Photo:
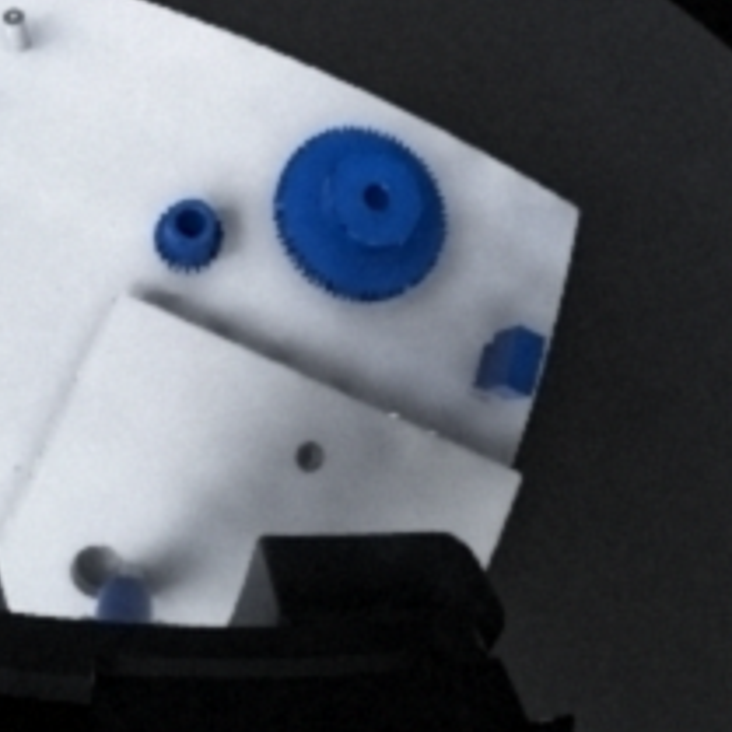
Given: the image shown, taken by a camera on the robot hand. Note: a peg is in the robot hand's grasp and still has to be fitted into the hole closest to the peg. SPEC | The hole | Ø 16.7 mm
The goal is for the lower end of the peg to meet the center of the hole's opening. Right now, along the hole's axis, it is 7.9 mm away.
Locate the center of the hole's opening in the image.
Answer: x=99, y=572
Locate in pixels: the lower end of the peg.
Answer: x=125, y=599
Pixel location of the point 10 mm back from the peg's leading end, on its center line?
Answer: x=124, y=613
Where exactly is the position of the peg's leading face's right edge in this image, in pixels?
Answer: x=152, y=599
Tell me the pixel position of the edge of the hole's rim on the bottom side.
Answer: x=99, y=598
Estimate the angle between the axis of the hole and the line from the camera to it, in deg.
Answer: 14°
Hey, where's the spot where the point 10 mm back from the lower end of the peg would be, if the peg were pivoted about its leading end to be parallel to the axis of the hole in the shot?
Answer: x=124, y=609
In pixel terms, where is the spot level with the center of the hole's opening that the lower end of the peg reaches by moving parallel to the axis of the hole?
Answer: x=126, y=592
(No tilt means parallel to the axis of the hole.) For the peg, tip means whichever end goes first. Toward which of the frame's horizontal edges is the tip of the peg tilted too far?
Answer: Toward the top edge
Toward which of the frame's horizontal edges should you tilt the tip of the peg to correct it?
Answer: Toward the bottom edge
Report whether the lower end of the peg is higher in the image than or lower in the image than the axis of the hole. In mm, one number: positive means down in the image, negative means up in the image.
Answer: +6.4
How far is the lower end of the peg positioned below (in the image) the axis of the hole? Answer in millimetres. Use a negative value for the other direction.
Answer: +6.4
